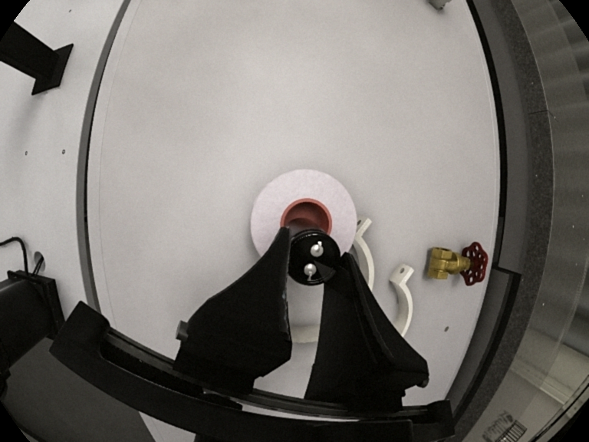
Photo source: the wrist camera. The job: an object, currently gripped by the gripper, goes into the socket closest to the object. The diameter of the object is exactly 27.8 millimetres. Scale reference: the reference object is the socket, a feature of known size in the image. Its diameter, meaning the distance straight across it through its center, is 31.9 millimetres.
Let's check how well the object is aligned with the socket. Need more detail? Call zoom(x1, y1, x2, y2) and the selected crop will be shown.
zoom(230, 150, 360, 280)
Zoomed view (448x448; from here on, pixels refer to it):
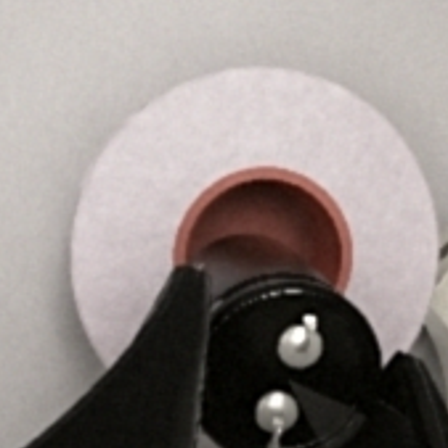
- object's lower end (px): [244, 304]
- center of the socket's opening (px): [265, 259]
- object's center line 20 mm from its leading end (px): [261, 333]
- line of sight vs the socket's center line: 15 degrees
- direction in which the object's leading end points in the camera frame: [-0.12, -0.17, 0.98]
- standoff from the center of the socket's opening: 6 mm
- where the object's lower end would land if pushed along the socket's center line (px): [237, 298]
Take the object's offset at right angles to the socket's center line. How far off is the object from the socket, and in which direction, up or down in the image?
8 mm down
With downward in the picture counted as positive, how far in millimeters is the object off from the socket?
+8 mm
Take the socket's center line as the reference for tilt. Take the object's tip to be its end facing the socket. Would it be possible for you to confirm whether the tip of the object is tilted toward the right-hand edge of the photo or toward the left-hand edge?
It is tilted toward the right-hand edge.
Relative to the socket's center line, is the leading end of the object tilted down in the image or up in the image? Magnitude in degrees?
3 degrees up
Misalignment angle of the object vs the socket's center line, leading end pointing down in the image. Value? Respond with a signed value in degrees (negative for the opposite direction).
-3
